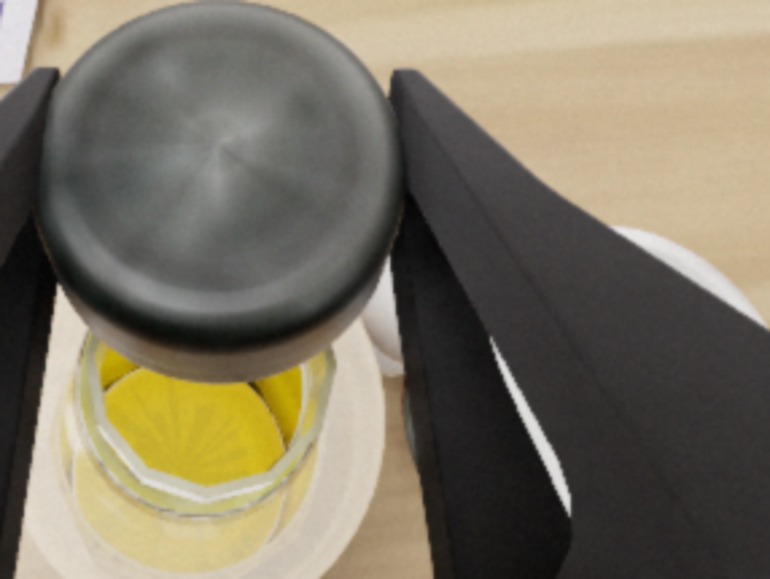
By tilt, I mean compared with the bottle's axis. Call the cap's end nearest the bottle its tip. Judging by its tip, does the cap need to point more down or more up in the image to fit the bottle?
up

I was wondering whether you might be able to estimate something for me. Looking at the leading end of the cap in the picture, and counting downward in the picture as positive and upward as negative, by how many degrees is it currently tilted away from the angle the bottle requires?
+4°

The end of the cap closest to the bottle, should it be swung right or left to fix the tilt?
It should be swung left.

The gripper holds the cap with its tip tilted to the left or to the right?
The tip is tilted to the right.

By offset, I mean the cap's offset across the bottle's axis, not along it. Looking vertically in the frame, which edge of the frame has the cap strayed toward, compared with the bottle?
The top edge
